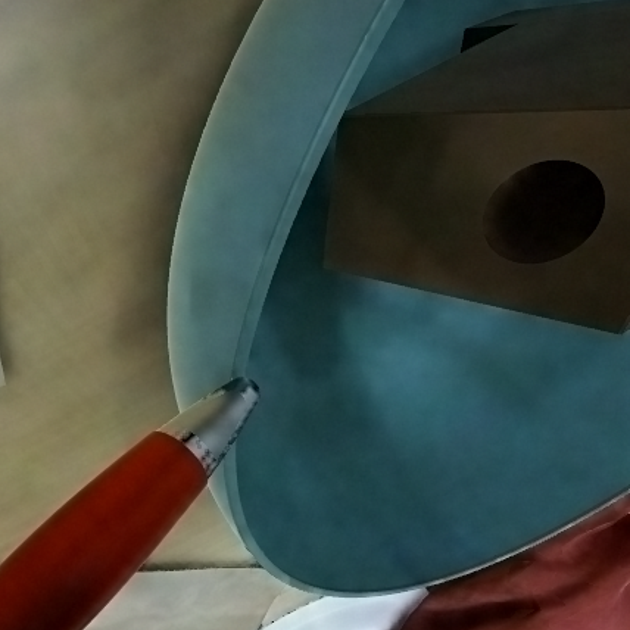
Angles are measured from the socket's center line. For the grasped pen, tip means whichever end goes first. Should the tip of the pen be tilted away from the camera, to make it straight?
Yes

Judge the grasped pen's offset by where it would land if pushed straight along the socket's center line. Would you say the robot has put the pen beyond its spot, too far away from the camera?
Yes

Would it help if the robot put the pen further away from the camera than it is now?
No

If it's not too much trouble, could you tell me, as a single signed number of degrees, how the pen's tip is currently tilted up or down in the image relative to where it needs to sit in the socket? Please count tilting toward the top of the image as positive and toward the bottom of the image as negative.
+11.7°

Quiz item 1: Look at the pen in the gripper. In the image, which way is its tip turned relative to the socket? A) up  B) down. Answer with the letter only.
A
